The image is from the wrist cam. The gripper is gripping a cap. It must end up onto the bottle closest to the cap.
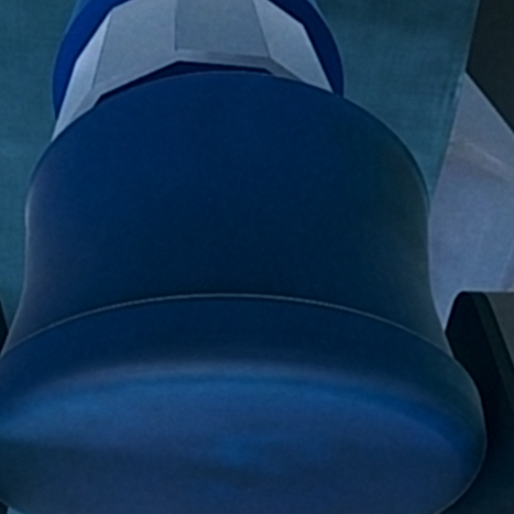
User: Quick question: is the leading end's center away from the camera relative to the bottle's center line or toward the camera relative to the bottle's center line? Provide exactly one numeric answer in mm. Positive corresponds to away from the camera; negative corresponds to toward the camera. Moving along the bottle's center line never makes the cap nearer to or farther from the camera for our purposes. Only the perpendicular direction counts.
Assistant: +0.5
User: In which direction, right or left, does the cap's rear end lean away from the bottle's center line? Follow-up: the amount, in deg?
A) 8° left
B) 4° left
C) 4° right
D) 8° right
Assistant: B
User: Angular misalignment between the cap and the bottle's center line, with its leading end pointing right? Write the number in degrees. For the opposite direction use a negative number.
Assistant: +4
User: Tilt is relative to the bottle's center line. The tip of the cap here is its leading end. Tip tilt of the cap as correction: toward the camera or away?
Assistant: As correction, the tip should be tilted 13° away from the camera.
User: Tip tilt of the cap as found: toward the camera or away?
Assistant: As found, the tip is tilted 13° toward the camera.
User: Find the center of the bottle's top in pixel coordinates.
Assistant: (204, 198)
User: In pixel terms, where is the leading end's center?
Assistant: (227, 231)
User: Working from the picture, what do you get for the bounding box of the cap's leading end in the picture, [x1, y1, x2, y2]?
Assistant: [26, 68, 427, 340]
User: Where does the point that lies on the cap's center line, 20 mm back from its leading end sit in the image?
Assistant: (226, 383)
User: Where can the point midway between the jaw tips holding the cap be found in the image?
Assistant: (226, 383)
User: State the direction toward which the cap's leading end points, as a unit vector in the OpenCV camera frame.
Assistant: [0.02, -0.83, 0.56]
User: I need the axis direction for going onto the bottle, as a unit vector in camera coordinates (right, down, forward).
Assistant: [-0.03, -0.68, 0.73]
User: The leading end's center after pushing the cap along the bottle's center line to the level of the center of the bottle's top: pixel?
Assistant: (224, 200)
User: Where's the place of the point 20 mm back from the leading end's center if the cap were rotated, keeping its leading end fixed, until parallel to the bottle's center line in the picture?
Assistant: (238, 354)
